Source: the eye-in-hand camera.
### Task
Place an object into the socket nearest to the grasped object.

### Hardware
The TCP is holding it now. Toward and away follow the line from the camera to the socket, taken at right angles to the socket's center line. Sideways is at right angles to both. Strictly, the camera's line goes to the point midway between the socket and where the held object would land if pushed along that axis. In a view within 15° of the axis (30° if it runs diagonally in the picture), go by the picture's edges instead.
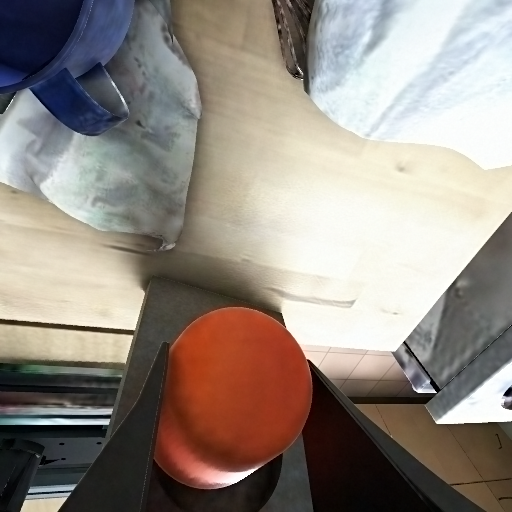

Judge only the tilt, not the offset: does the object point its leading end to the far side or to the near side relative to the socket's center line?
Far side
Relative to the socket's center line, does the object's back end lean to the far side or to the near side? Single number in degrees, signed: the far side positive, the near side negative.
-17.1
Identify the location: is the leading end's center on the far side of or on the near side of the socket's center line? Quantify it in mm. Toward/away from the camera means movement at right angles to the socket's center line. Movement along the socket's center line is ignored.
1 mm to the far side
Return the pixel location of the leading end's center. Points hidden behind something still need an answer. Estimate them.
(214, 399)
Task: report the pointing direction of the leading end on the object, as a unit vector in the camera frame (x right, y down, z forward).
[-0.33, 0.66, 0.67]
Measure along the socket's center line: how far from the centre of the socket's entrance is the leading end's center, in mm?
11 mm
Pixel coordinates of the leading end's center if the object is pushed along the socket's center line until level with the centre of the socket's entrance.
(206, 410)
